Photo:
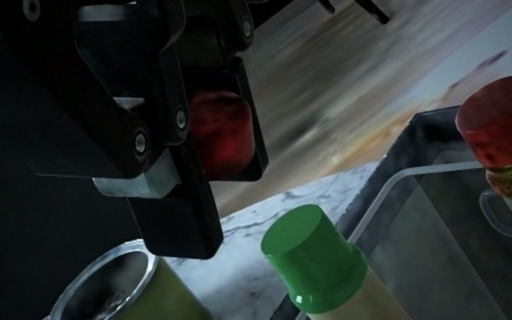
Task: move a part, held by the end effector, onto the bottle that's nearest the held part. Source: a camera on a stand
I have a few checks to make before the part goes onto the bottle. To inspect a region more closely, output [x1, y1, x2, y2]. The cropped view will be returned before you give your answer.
[100, 40, 380, 320]
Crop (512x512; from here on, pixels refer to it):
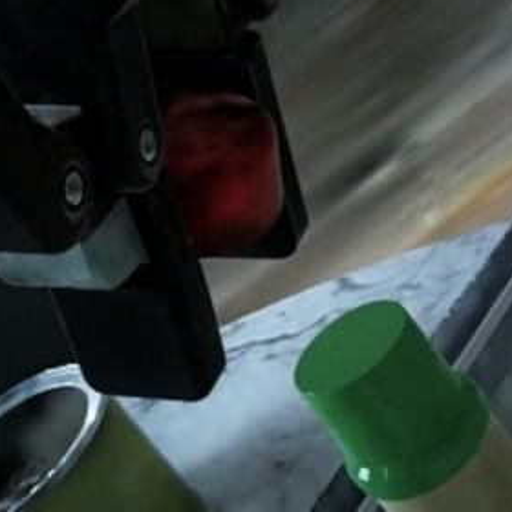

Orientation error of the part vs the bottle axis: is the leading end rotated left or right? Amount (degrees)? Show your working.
Leading end at (200, 207)
10 mm back along its center line: (191, 151)
If it were straight, that would be at (160, 155)
The difference has a component of 26.3 px right
At about 6.99 px/mm, that's 26.3 / 6.99 = 3.8 mm
Its rear end leans asin(3.8 / 10) = 22° that way, so its leading end points left
So: 22° left

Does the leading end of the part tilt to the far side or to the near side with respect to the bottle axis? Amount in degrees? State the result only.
19° to the far side

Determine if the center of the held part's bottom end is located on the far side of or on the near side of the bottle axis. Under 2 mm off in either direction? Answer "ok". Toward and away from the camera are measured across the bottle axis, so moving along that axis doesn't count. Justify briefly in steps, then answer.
Leading end at (200, 207), bottle at (348, 345)
Gap along the axis ≈ 37.7 mm
Pushed straight on, it lands at (340, 388)
Its miss has a component of 28.6 px to the near side
Scale that way ≈ 3.0 px/mm
Offset = 28.6 / 3.0 = 9.5 mm
So: Near side
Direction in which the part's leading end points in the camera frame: [0.11, 0.78, 0.61]
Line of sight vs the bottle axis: 63°
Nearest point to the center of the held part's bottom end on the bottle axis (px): (214, 168)
